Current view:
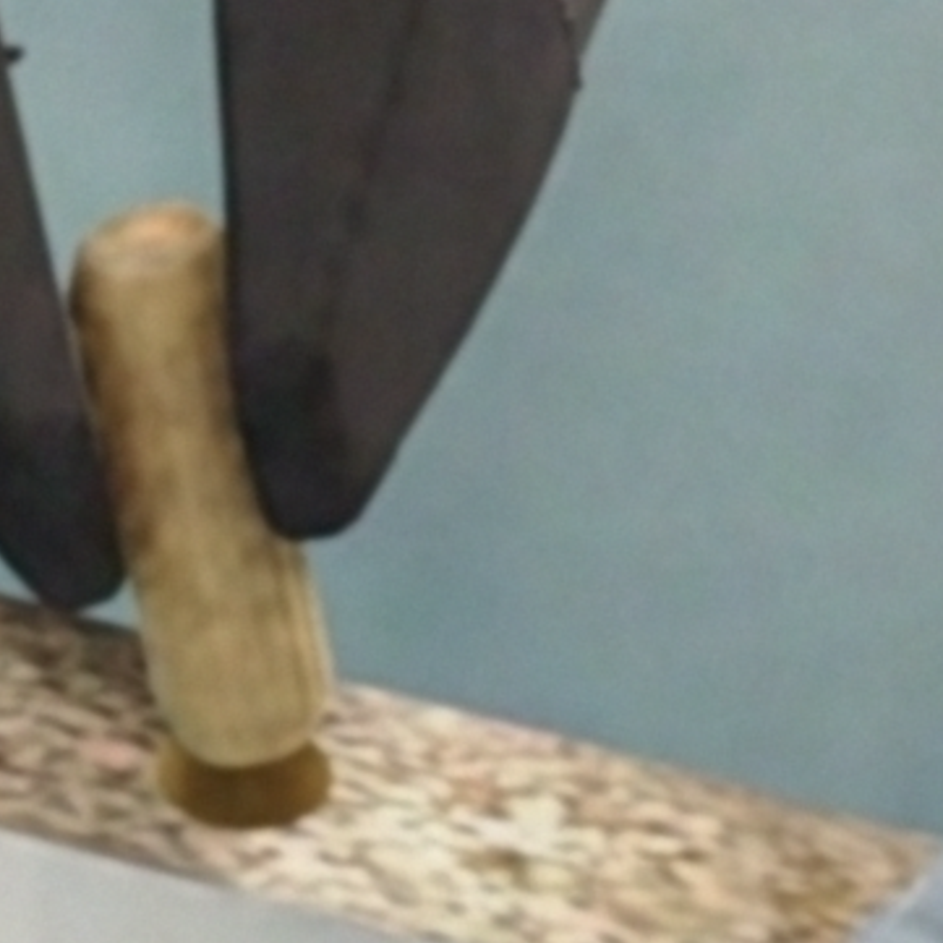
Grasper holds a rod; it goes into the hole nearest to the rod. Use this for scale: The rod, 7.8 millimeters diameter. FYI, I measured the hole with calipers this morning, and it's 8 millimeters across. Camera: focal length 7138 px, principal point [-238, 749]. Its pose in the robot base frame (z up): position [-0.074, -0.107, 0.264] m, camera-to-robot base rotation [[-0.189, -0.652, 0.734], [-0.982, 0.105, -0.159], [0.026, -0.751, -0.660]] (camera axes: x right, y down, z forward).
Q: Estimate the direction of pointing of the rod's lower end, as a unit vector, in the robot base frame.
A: [-0.22, -0.21, -0.95]
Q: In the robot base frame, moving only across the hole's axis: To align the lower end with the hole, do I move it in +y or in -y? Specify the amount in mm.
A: 0 mm
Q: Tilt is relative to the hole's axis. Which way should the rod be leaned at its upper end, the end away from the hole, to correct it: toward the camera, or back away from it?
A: Toward the camera
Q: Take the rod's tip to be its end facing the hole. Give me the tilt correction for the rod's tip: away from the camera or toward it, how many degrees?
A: Away from the camera, 9°
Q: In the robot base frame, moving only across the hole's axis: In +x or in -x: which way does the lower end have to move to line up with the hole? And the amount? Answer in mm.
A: 2 mm +x
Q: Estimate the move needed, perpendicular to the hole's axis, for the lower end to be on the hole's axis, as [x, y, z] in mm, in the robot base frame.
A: [1.8, -0.3, 0.0]
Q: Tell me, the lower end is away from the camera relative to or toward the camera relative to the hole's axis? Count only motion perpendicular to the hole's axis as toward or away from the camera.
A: Toward
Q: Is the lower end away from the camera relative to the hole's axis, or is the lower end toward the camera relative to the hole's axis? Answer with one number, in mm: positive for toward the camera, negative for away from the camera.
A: +2
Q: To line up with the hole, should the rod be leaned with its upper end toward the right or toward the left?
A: Its upper end should be leaned toward the right.
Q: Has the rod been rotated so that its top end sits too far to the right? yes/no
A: no
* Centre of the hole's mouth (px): [244, 774]
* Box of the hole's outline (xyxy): [154, 715, 334, 835]
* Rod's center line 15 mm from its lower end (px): [188, 436]
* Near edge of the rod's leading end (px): [246, 774]
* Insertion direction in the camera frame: [-0.03, 0.75, 0.66]
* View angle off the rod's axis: 59°
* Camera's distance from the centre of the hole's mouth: 31.9 cm
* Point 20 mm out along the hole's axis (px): [277, 424]
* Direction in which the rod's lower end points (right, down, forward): [0.22, 0.84, 0.50]
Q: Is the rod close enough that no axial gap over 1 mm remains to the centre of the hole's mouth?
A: No
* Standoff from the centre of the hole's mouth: 4 mm
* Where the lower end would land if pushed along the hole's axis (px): [247, 801]
